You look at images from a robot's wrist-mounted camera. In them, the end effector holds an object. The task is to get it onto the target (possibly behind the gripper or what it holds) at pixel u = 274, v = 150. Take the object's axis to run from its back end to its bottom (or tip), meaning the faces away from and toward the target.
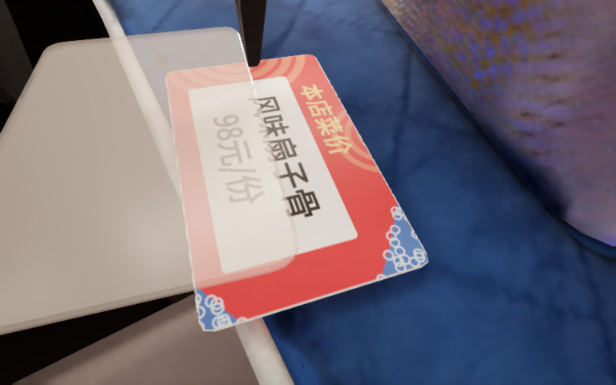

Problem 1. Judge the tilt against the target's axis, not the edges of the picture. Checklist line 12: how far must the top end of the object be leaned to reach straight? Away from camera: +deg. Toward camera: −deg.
-6.0°
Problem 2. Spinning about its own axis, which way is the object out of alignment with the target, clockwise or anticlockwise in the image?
It's out clockwise.
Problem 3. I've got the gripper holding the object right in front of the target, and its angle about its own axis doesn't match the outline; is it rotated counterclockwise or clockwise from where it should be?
It's rotated 3.6° clockwise from where it should be.
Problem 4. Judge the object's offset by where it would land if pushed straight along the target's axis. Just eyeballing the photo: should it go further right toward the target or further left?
It should go further right.
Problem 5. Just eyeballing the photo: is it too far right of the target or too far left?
It's too far left.
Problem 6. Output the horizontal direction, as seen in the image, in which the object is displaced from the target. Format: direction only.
left
